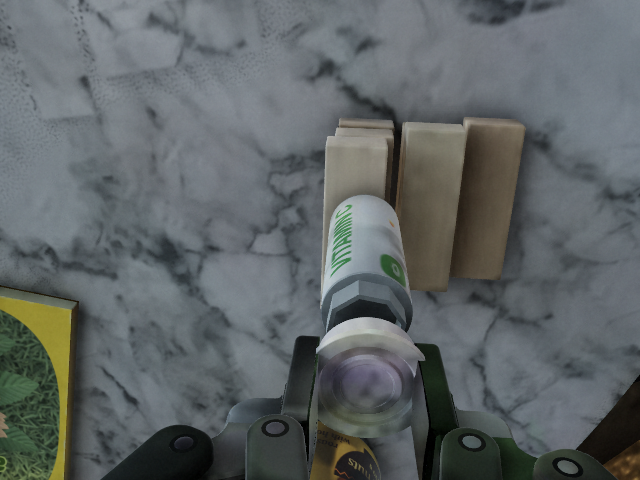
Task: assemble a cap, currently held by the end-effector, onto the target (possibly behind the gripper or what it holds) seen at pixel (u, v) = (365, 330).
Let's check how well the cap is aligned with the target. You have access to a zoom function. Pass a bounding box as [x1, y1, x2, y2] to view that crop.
[300, 260, 470, 430]
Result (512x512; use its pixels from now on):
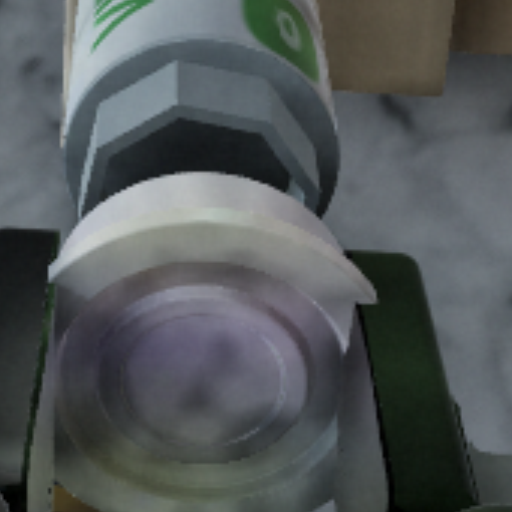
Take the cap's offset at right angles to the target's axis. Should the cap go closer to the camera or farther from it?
Closer
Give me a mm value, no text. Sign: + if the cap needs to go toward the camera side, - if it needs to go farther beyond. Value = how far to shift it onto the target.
5.2
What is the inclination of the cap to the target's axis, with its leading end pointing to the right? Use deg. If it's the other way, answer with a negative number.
0.3
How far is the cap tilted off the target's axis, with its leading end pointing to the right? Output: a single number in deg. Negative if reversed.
0.3
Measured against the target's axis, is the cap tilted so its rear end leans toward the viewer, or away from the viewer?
away
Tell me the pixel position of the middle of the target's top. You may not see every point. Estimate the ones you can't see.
(197, 210)
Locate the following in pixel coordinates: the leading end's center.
(201, 298)
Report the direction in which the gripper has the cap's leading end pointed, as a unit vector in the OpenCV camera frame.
[0.06, -0.43, 0.90]
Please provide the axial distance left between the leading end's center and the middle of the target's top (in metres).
0.0072
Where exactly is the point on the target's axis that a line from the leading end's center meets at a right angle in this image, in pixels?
(198, 251)
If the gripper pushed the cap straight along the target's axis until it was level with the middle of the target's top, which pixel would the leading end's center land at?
(200, 256)
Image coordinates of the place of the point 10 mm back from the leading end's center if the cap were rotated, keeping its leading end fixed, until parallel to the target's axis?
(202, 361)
